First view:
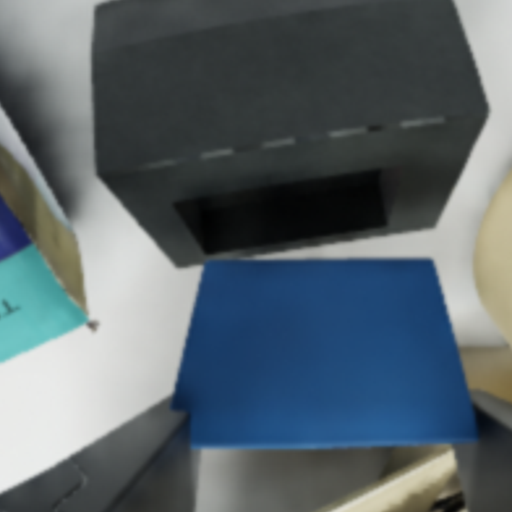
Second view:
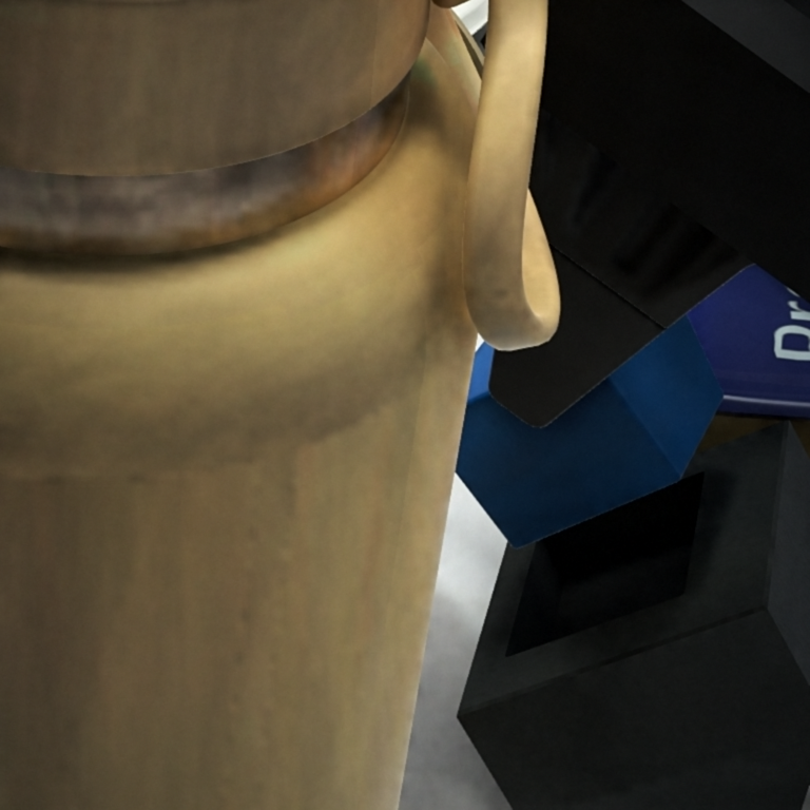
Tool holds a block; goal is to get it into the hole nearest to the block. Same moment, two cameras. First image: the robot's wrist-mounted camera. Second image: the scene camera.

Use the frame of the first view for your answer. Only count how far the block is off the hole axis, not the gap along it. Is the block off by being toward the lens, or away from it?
Toward the lens, 11.2 mm.

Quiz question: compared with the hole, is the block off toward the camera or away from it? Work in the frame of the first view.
Toward it

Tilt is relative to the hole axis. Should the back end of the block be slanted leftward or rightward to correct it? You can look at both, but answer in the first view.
It should be slanted rightward.

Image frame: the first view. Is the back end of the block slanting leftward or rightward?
It slants leftward.

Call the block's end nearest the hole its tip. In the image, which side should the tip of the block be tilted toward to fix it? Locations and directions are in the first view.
Left

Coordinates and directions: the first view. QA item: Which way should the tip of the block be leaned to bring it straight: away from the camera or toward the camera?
The tip should be leaned 4° away from the camera.

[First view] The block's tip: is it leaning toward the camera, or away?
toward

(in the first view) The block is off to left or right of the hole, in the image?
Right

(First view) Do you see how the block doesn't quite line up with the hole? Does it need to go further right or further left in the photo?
It needs to go further left.
